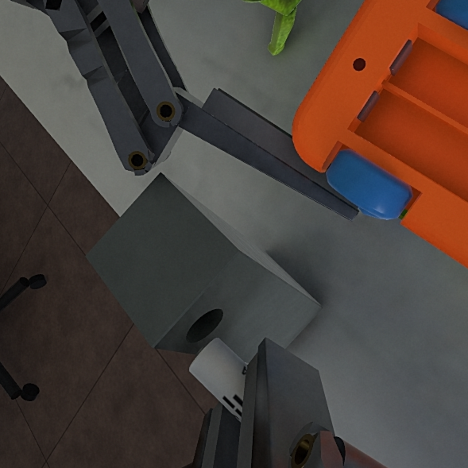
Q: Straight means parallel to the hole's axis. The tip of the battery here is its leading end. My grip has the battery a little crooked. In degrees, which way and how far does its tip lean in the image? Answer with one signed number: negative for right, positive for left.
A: 7.0°

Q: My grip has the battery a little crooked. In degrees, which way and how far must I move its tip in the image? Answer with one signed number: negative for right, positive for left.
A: -7.0°

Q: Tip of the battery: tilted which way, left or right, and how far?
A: 7.0° to the left

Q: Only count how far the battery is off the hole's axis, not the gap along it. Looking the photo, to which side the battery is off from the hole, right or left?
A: Left

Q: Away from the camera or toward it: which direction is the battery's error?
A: Away from the camera.

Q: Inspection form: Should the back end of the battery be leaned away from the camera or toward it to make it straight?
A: The back end should be leaned 13.9° toward the camera.
